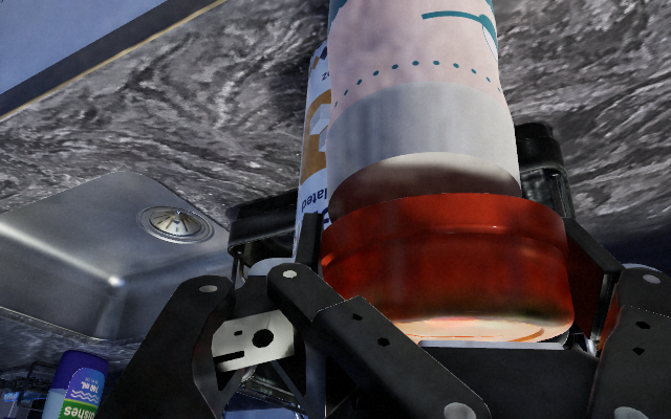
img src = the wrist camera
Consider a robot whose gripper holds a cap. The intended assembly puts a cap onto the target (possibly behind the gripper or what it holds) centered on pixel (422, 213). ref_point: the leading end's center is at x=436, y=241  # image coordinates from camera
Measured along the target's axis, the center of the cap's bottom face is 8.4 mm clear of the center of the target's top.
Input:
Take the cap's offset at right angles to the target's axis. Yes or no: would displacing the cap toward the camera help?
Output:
Yes
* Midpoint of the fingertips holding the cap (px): x=428, y=231
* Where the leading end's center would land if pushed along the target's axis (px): x=434, y=219
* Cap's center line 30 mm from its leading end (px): x=444, y=335
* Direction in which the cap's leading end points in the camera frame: [0.00, -0.91, 0.41]

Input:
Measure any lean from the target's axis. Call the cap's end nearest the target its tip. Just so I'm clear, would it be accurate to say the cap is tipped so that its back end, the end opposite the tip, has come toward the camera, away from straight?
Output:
No

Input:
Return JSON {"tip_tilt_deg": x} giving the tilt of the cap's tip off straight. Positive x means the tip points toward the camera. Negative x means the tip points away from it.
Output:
{"tip_tilt_deg": 9}

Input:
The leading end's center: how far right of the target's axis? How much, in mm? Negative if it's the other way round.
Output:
3.7

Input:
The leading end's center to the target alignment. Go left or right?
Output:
Left
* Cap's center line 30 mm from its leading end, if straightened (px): x=444, y=331
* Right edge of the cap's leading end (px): x=561, y=232
